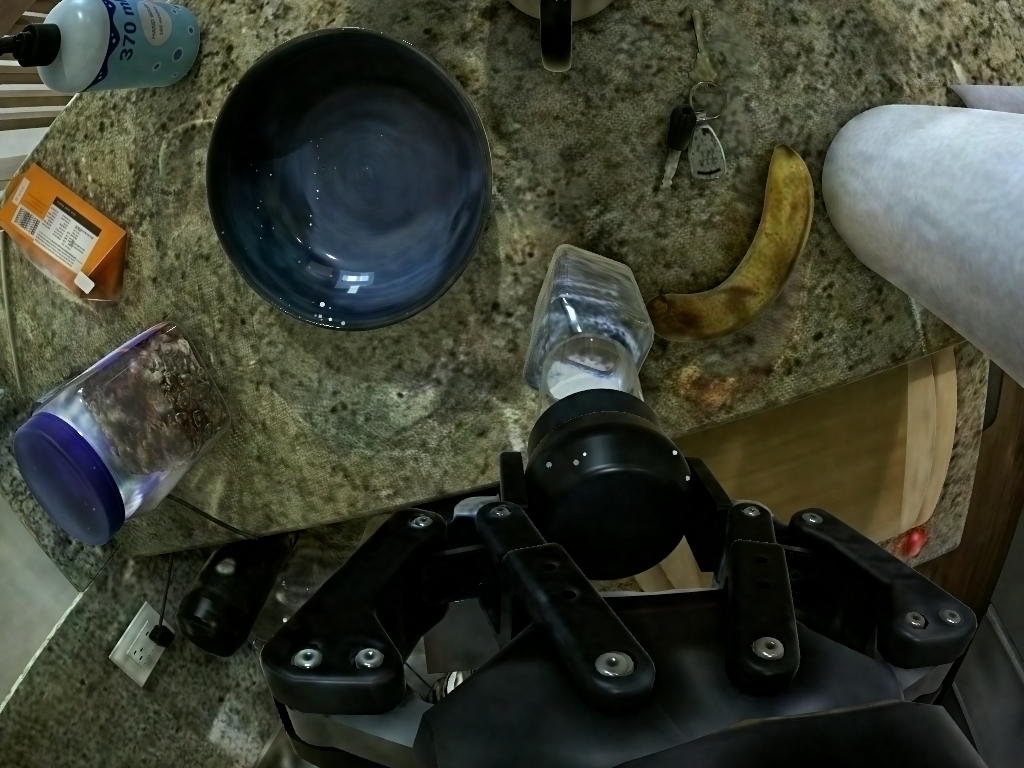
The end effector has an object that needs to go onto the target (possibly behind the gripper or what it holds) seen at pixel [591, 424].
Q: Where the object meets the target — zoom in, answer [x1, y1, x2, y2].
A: [480, 310, 780, 610]
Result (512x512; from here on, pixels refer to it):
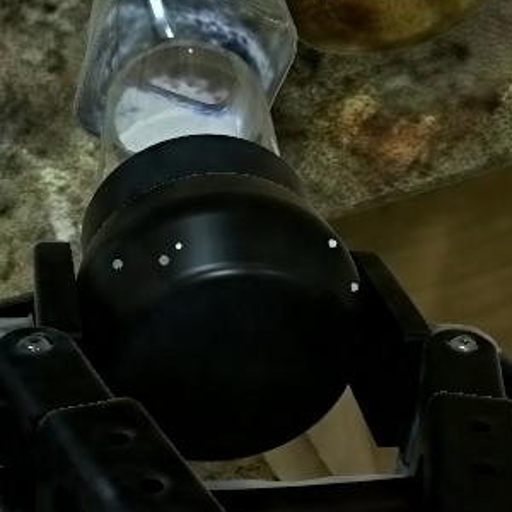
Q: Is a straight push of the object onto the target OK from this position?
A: No. Tilt the object's back end 5.4° left, pivoting on its leading end. Move the object 1 mm left and 7 mm to the far side. Then slide it straight on.
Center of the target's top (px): [190, 194]
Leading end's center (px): [198, 237]
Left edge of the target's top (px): [99, 199]
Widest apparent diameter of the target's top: 180 px
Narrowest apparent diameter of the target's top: 152 px
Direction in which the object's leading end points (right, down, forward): [0.01, -0.45, 0.89]
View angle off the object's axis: 35.0°
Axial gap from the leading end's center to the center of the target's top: 27 mm
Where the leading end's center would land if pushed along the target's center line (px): [194, 168]
